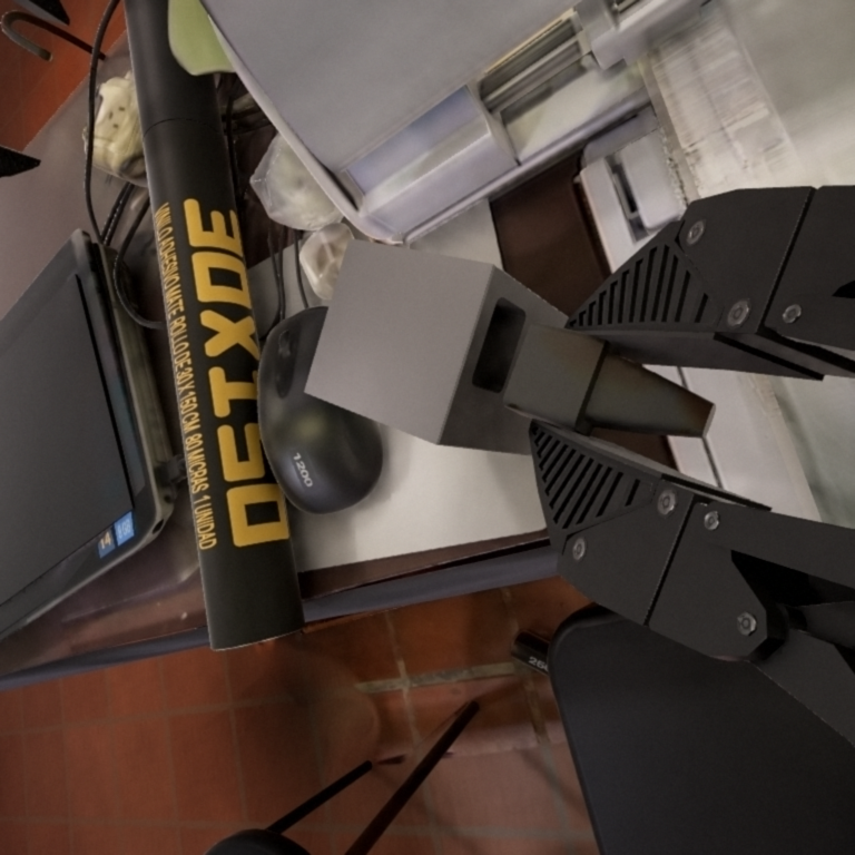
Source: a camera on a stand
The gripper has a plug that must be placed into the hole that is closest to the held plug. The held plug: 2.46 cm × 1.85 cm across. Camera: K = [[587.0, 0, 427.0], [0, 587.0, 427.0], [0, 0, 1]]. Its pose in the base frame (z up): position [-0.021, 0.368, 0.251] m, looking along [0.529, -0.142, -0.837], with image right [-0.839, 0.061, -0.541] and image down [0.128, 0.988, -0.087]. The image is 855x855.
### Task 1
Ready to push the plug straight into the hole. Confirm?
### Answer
No. Turn the plug 5 degrees counterclockwise, as seen from its rear end. Shift the plug 4 mm up in the image. Then guide it straight in.

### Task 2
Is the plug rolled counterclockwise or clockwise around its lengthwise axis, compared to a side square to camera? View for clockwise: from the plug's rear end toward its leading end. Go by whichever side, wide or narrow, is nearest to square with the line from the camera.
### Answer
clockwise

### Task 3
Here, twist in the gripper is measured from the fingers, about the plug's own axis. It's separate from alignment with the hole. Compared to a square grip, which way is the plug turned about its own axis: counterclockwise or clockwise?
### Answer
clockwise

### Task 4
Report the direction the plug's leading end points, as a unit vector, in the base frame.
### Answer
[0.91, -0.42, 0.03]

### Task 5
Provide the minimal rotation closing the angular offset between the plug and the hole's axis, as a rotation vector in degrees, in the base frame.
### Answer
[1, 2, 0]

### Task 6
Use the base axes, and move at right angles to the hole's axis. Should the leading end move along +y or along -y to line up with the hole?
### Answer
-y
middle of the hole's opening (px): [500, 347]
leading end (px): [527, 369]
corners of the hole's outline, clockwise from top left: [498, 294], [527, 312], [501, 394], [469, 385]
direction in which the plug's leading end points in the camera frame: [-0.80, -0.30, 0.51]
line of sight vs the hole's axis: 62 degrees
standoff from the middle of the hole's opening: 11 mm
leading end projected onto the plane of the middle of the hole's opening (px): [495, 360]
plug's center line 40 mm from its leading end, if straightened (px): [670, 410]
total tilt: 2 degrees
